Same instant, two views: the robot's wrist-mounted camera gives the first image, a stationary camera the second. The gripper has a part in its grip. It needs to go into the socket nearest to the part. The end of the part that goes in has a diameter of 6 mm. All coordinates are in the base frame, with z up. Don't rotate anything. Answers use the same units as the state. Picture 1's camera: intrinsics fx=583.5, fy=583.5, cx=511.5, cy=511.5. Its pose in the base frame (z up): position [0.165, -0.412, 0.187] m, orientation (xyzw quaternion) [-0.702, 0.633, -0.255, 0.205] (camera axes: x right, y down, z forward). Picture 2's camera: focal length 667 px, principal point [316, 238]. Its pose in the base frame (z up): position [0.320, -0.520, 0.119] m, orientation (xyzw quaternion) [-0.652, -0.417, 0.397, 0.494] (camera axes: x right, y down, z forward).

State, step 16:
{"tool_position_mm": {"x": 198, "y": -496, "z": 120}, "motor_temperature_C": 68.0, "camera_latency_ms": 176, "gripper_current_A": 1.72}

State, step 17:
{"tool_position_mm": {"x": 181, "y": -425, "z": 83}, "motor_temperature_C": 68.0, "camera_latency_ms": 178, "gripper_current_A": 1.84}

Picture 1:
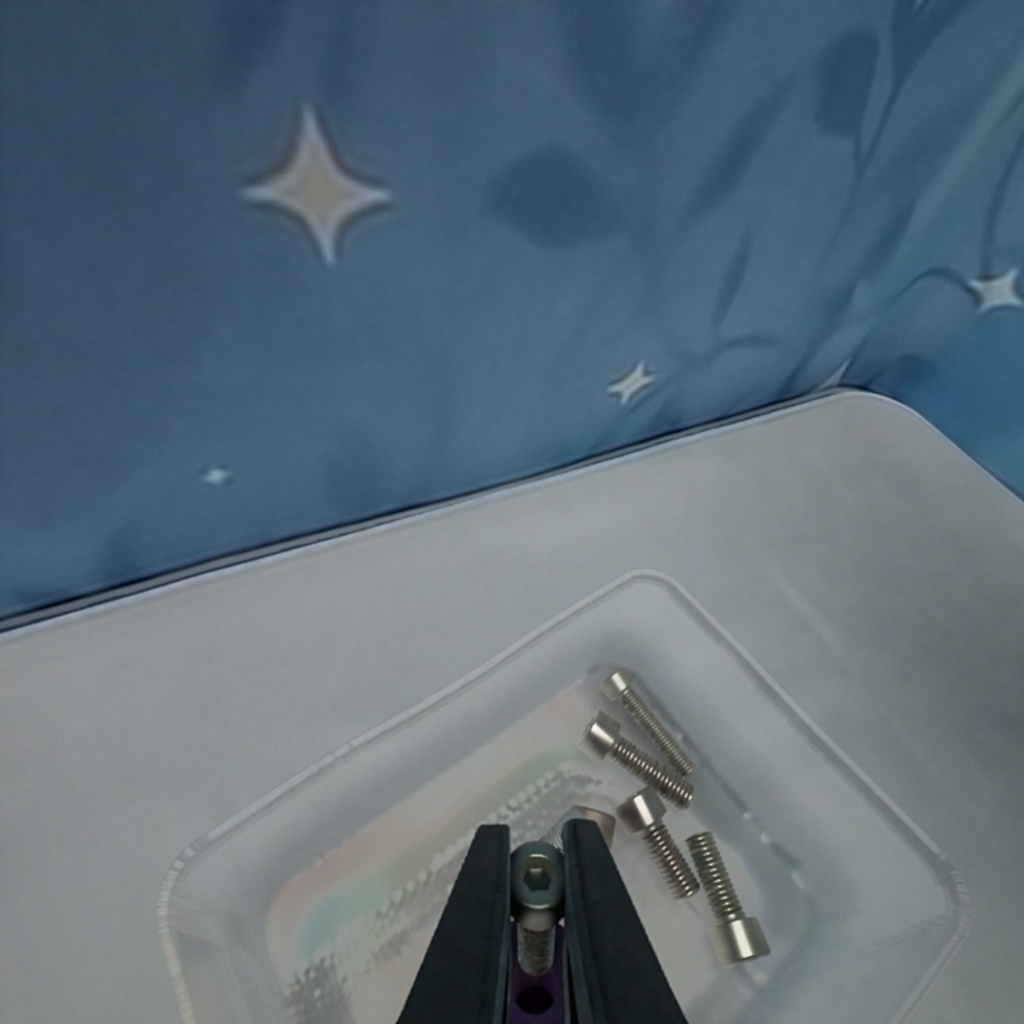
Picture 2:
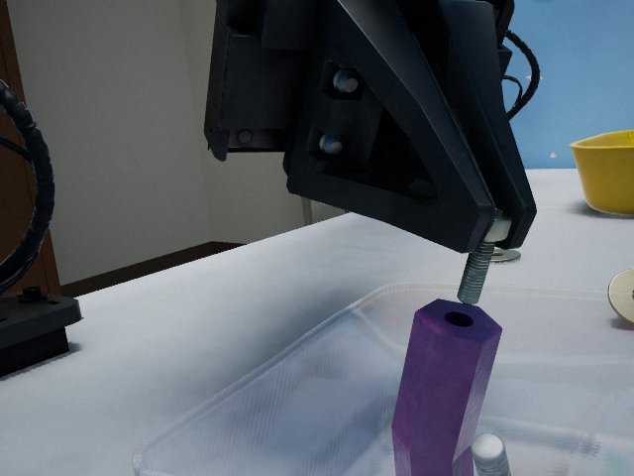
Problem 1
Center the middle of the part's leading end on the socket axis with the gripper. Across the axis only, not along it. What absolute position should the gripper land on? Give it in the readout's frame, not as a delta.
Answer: {"x": 179, "y": -425, "z": 83}

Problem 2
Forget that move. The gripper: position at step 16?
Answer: {"x": 198, "y": -496, "z": 120}

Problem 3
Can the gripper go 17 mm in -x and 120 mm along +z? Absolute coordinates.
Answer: {"x": 164, "y": -425, "z": 203}
